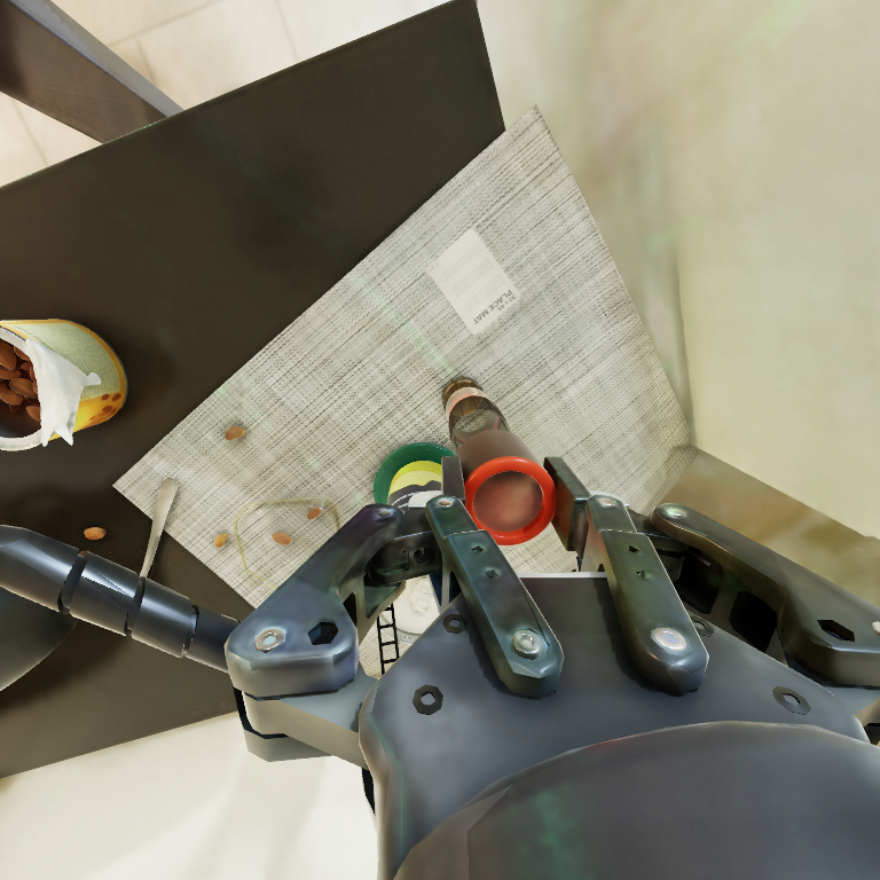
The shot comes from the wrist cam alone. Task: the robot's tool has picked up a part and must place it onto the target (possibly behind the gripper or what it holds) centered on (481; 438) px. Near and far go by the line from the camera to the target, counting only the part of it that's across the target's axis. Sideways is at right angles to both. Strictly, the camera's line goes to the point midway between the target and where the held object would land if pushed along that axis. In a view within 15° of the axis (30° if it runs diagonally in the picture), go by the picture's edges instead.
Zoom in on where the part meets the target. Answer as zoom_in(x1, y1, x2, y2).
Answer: zoom_in(420, 400, 580, 560)
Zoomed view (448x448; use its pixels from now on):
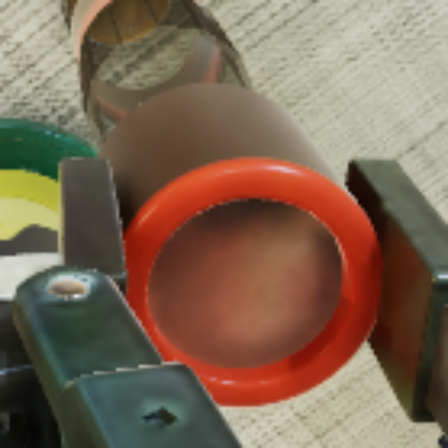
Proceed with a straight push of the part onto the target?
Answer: No. Move the part 4.3 mm nearer to the camera. Then slide it straight on.
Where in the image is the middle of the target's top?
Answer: (170,108)
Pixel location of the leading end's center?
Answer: (204,192)
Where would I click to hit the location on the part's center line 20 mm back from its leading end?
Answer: (223,243)
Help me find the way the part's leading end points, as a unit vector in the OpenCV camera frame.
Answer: [-0.01, -0.32, 0.95]
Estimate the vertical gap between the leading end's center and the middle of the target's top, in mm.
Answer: 33.0
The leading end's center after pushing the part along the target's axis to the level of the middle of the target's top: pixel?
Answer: (178,127)
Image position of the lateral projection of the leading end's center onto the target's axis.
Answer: (195,170)
